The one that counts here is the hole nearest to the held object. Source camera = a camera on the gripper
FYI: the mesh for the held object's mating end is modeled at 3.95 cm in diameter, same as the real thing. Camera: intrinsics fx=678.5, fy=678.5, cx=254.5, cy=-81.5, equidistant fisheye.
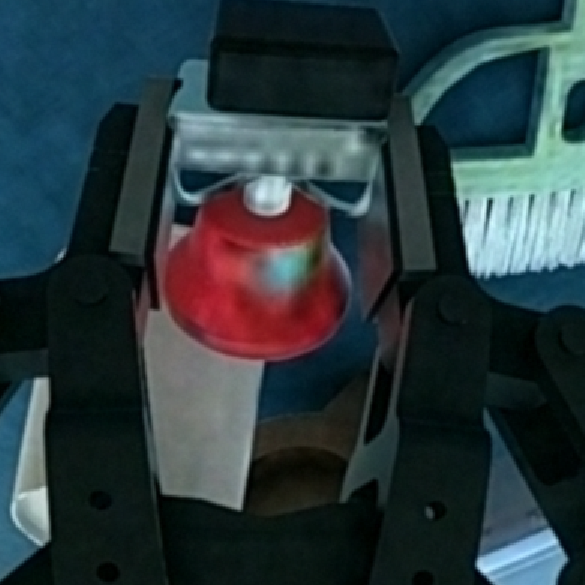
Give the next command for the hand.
Swing the held object's back end 16 degrees left and 5 degrees away from the camera, pivoting on its leading end. Shift the held object 7.9 mm left and 2.4 mm away from the camera. Then push it straight in.
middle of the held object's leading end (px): (254, 295)
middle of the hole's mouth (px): (294, 498)
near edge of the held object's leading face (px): (277, 363)
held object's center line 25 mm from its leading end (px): (265, 207)
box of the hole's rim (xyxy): [226, 446, 363, 554]
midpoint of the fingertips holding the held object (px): (273, 141)
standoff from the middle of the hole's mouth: 94.0 mm
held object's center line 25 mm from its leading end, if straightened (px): (227, 207)
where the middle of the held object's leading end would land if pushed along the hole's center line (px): (321, 496)
